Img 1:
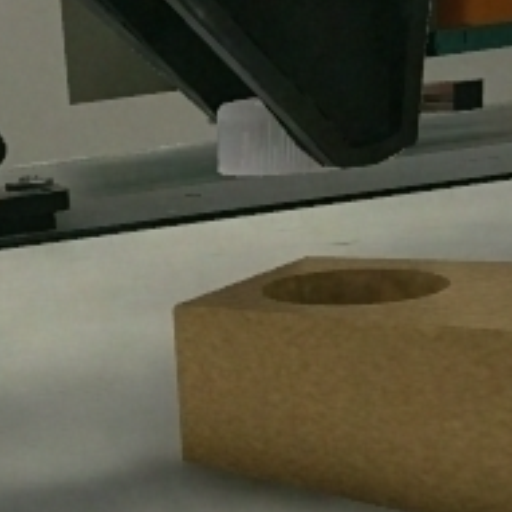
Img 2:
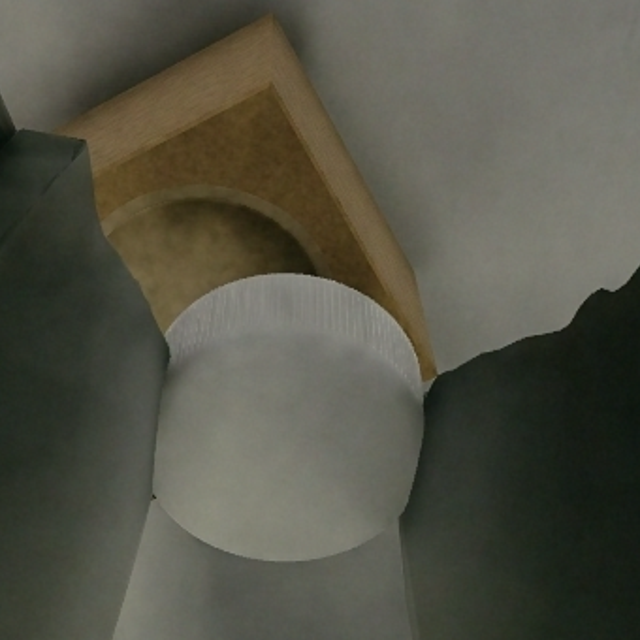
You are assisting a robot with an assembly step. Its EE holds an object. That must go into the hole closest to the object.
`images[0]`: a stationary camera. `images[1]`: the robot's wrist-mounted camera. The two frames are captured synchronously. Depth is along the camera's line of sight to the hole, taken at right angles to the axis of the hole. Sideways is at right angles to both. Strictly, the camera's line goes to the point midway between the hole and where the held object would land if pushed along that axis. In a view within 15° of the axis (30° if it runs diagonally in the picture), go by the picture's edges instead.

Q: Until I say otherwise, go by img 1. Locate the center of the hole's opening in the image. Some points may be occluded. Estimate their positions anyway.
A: [351, 285]

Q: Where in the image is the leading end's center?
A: [304, 163]

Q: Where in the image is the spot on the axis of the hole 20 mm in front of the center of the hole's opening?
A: [350, 163]

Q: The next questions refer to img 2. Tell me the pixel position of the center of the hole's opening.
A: [203, 306]

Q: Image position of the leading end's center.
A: [285, 390]

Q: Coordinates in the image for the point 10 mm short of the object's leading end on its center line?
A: [284, 451]

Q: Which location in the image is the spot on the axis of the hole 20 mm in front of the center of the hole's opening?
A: [191, 403]

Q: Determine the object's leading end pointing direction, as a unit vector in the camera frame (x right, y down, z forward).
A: [0.00, -0.50, 0.87]

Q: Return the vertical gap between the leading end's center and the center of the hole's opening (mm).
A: 20.1 mm

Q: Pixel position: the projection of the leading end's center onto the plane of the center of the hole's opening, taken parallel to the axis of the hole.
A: [285, 294]

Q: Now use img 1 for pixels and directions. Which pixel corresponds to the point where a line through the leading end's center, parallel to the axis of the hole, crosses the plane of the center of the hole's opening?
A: [307, 279]

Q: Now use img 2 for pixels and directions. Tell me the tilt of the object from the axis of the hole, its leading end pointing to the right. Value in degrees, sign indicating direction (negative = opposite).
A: 1

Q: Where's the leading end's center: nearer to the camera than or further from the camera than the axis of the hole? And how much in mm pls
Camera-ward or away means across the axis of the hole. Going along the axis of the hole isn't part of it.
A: Nearer, 2.3 mm

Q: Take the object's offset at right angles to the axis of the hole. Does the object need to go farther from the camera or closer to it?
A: Farther from the camera, by 2.3 mm.

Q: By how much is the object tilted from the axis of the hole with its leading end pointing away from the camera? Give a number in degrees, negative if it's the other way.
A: 0

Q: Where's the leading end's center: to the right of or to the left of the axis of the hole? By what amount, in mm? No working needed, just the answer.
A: Right, 9.8 mm

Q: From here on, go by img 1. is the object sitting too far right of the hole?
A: no

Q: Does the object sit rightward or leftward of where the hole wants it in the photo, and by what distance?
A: Leftward, 6.9 mm
